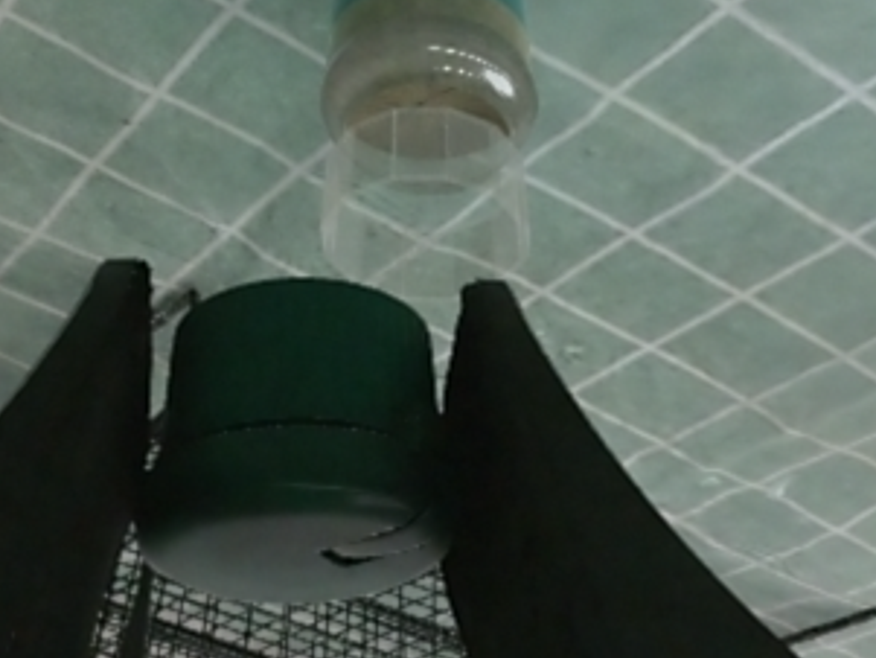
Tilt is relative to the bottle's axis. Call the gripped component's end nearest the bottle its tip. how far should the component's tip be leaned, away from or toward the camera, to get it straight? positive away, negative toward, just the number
+4°
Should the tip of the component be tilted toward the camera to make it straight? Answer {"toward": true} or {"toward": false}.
{"toward": false}
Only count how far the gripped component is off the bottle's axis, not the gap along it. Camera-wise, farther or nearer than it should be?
Nearer
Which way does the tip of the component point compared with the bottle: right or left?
Left
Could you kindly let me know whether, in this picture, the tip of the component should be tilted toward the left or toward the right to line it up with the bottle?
The tip should be tilted toward the right.
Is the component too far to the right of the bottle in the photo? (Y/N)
N
